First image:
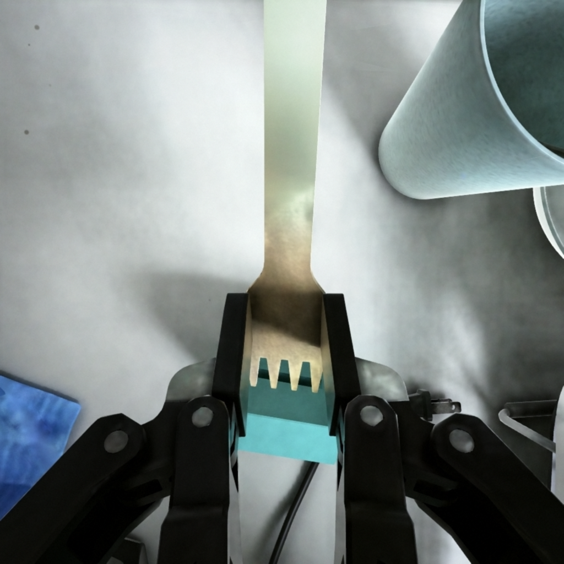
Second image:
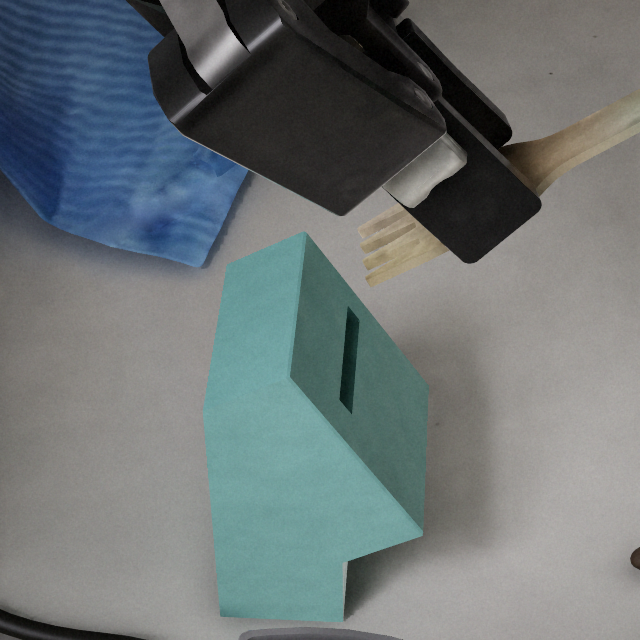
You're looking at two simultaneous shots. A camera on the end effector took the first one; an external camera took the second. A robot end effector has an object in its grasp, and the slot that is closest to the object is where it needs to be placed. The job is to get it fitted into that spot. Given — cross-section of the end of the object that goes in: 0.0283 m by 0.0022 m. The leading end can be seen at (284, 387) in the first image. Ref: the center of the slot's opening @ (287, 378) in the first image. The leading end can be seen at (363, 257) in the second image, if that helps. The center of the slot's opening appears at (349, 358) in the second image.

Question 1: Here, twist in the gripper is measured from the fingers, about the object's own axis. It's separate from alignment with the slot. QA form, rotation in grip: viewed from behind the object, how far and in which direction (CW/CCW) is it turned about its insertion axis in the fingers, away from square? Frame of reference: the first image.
7° CW
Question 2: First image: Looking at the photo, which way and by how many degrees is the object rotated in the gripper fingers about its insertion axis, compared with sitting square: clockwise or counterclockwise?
clockwise, 7°
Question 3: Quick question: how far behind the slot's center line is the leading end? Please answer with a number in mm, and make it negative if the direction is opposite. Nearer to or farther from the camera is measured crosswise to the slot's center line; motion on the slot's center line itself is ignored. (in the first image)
-22.5
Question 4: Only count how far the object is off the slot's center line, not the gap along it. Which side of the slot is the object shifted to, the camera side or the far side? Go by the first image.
The camera side, 22.5 mm.
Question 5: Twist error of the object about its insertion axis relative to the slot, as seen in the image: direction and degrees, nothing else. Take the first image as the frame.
clockwise 7°
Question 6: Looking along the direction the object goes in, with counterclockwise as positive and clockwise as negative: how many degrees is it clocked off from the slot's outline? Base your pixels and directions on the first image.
-7°
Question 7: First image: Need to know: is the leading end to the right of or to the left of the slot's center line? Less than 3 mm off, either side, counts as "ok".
ok
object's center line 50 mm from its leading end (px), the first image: (287, 267)
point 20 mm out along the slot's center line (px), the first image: (298, 344)
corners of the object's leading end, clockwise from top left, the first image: (251, 381), (318, 388), (317, 392), (250, 386)
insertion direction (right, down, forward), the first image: [-0.23, 0.82, 0.52]
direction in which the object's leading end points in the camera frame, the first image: [-0.02, 0.87, 0.49]
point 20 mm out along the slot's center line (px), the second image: (423, 329)
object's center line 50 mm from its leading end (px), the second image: (560, 152)
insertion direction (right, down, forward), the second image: [-0.85, 0.34, 0.41]
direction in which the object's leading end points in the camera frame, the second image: [-0.86, 0.46, 0.22]
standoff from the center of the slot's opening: 16.6 mm
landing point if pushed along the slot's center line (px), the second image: (301, 282)
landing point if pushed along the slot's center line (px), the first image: (274, 416)
